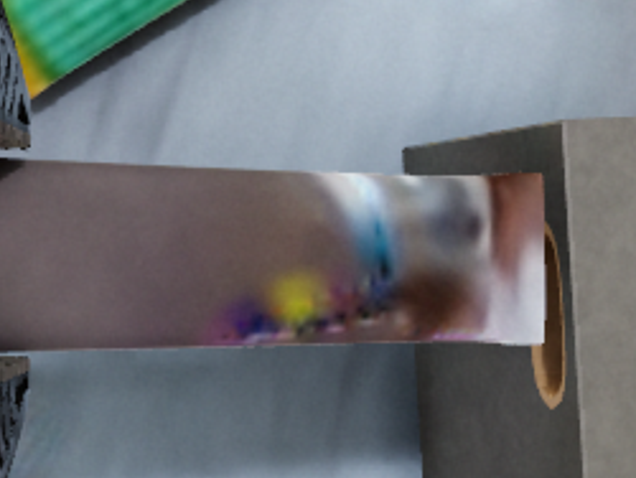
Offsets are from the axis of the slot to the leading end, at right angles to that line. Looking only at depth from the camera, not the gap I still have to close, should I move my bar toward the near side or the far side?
Toward the far side.
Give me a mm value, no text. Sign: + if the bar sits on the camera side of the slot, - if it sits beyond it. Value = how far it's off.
7.0
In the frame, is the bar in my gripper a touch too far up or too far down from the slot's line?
up
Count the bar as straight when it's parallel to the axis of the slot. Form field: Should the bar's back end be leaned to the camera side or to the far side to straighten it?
The back end should be leaned 12.5° to the far side.
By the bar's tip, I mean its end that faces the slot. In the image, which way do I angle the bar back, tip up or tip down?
Tip up
